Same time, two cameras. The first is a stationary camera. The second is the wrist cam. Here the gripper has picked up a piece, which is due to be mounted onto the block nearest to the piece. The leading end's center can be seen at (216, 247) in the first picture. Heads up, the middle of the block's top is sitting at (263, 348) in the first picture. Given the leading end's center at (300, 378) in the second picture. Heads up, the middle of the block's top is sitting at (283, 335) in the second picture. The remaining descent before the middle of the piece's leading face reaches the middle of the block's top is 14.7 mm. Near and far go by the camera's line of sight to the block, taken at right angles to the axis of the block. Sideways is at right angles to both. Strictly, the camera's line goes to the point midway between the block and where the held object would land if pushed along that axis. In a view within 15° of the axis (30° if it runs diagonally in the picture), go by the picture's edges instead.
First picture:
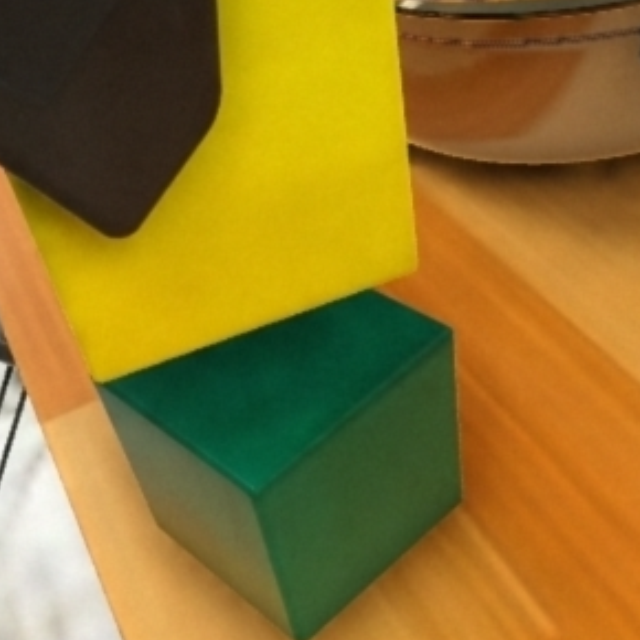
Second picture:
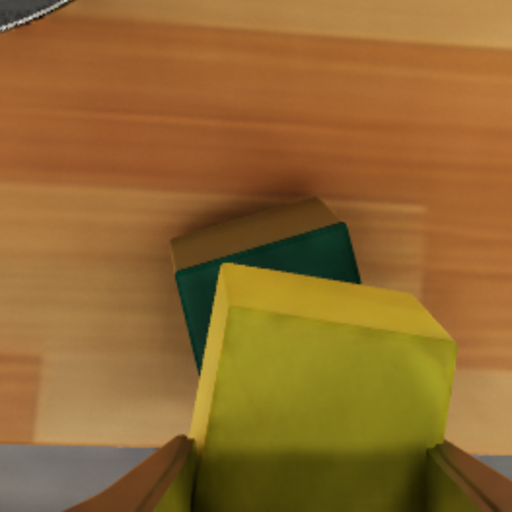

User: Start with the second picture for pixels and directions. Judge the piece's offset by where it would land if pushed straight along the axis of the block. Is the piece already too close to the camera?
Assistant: No
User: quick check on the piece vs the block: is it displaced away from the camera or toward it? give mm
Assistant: away from the camera, 2 mm
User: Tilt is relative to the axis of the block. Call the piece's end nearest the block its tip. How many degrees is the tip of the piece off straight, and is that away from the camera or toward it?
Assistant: 2°, away from the camera
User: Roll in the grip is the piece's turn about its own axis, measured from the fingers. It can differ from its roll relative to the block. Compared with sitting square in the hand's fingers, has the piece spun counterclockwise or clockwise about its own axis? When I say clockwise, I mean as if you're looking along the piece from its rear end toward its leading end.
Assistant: Clockwise
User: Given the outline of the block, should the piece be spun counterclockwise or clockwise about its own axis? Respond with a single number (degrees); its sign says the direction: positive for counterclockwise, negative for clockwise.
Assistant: +24
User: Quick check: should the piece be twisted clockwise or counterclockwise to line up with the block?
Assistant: counterclockwise
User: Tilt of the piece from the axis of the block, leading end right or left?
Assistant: Right
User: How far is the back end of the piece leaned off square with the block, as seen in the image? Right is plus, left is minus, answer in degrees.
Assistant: -2°
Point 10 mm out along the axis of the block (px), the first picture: (244, 273)
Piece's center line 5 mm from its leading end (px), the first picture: (204, 201)
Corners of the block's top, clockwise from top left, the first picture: (84, 368), (273, 235), (459, 325), (249, 494)
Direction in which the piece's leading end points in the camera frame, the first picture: [0.22, 0.68, 0.70]
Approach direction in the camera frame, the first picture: [0.22, 0.65, 0.73]
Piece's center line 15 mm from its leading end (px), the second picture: (312, 412)
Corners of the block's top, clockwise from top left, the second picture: (173, 270), (348, 221), (391, 400), (215, 455)
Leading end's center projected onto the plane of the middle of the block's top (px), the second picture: (287, 350)
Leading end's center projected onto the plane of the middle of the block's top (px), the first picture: (248, 360)
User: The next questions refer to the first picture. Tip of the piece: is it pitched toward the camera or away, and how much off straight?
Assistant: Toward, 2°
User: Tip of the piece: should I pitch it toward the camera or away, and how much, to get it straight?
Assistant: Away, 2°
